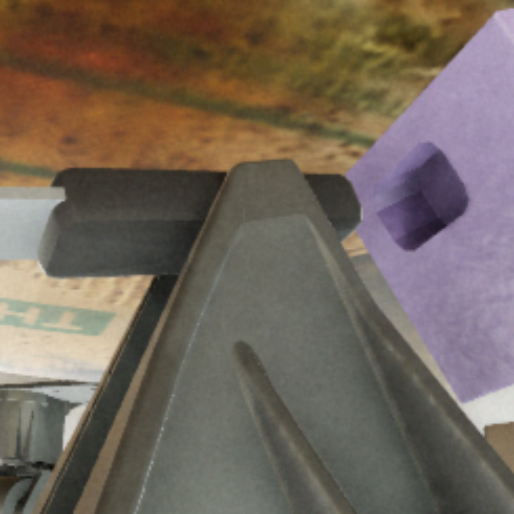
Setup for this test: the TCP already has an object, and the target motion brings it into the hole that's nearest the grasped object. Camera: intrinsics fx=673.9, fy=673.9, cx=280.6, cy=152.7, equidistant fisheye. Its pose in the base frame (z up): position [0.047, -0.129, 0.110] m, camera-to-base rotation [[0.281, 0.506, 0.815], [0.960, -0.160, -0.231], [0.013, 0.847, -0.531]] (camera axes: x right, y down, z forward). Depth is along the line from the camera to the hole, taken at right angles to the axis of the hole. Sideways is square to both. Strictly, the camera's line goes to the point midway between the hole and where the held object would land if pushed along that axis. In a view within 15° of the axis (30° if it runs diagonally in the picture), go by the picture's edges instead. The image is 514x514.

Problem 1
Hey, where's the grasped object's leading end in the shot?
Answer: (337, 221)
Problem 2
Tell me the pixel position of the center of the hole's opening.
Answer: (416, 199)
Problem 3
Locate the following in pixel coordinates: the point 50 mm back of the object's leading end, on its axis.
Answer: (80, 225)
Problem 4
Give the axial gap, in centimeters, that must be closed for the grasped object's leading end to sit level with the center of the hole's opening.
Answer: 1.3 cm
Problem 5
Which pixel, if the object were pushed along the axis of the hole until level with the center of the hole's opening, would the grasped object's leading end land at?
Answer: (382, 200)
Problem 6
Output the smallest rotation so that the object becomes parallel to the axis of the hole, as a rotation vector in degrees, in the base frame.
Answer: [-11, 13, 5]
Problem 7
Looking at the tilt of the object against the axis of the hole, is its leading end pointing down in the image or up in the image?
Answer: Down
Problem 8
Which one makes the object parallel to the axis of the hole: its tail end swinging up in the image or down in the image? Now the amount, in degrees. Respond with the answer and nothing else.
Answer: Down, 17 degrees
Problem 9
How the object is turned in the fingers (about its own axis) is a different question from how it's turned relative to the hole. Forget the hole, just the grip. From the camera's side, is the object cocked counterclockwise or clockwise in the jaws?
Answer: counterclockwise
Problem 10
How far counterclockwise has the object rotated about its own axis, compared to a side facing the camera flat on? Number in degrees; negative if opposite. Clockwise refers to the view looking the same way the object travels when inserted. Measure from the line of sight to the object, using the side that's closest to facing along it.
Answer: 30
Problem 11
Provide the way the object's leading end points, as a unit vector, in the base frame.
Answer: [0.70, 0.67, -0.25]
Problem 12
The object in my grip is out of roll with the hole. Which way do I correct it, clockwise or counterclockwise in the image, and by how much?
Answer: Clockwise, by 5°.
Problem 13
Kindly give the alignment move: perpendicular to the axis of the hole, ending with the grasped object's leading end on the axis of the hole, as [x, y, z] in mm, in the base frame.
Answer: [-5.2, 7.1, 3.5]
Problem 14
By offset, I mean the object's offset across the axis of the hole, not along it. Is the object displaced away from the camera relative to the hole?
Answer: Yes
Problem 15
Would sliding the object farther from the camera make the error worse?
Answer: Yes
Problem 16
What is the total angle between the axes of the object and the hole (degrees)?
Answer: 18 degrees
